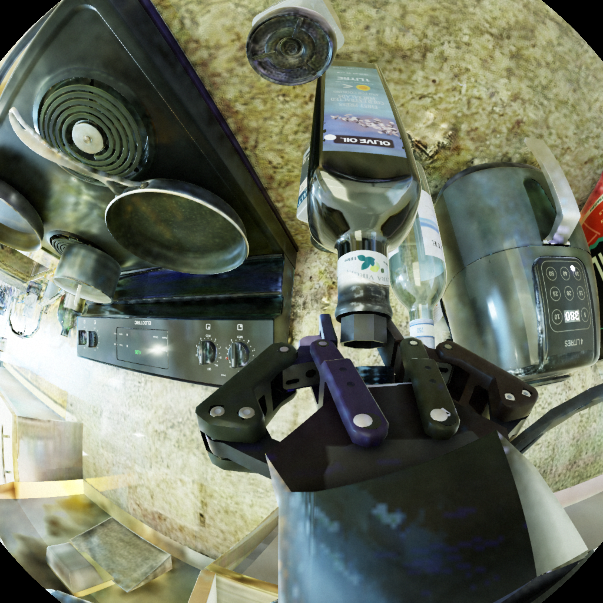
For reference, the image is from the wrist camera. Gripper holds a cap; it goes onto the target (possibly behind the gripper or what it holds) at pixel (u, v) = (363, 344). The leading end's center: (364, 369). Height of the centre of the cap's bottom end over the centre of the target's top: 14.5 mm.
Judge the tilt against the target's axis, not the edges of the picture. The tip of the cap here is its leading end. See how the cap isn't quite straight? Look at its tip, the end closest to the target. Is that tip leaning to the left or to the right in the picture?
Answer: Left
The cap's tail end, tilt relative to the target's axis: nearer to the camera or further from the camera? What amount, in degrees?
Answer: Nearer, 1°
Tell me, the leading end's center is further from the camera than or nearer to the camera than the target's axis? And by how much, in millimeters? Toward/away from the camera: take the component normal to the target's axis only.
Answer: Hard to tell from this view: probably between 9.0 mm nearer and 3.0 mm further. I'd look again from closer, or from another side.
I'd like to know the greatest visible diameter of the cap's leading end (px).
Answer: 61 px
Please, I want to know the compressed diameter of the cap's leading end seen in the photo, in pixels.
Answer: 7 px
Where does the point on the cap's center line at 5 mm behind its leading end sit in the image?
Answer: (364, 379)
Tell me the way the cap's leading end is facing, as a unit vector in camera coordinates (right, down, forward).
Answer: [0.02, -0.93, 0.36]
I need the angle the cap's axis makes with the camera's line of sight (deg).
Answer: 84°
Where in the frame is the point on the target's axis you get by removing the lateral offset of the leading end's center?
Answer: (362, 370)
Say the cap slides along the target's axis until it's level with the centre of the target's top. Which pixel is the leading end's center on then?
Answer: (364, 342)
